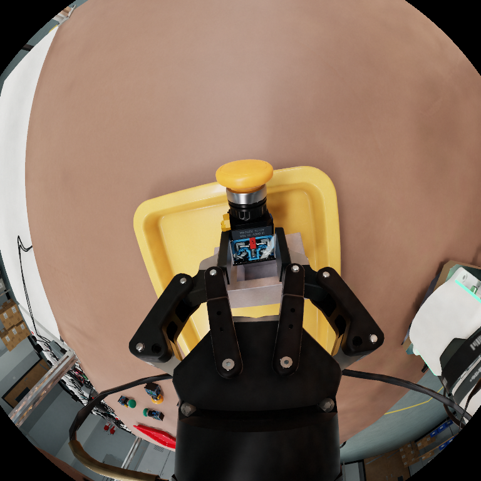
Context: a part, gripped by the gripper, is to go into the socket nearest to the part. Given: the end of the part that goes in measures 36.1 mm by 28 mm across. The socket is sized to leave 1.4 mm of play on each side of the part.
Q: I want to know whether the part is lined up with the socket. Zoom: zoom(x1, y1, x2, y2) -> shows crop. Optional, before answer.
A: zoom(130, 120, 310, 300)
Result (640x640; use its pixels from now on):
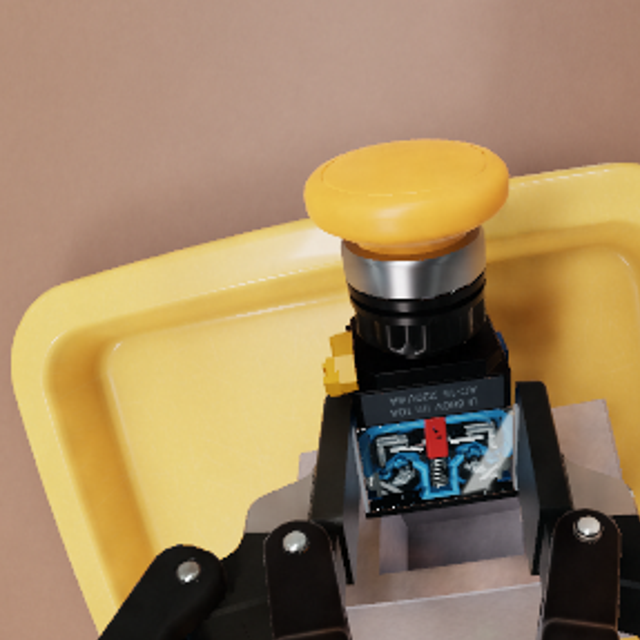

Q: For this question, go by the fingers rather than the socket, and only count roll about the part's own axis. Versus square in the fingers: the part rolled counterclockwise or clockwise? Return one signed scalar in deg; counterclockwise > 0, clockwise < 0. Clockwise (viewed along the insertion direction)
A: 6

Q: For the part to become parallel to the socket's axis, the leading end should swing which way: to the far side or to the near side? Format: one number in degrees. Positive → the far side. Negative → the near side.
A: 8

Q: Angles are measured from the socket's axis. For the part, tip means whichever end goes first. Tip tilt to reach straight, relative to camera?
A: 8° away from the camera.

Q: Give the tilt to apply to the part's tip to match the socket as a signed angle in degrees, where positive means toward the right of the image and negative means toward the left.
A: +13°

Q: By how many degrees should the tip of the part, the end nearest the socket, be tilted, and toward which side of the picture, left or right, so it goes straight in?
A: 13° to the right

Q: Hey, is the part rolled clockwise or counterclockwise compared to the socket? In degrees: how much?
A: Counterclockwise, 8 deg
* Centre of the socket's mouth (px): (448, 515)
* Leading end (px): (435, 468)
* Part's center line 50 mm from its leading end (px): (417, 289)
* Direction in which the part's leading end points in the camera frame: [0.11, 0.76, 0.64]
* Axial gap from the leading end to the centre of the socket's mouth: 22.1 mm
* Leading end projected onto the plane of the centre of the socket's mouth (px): (454, 513)
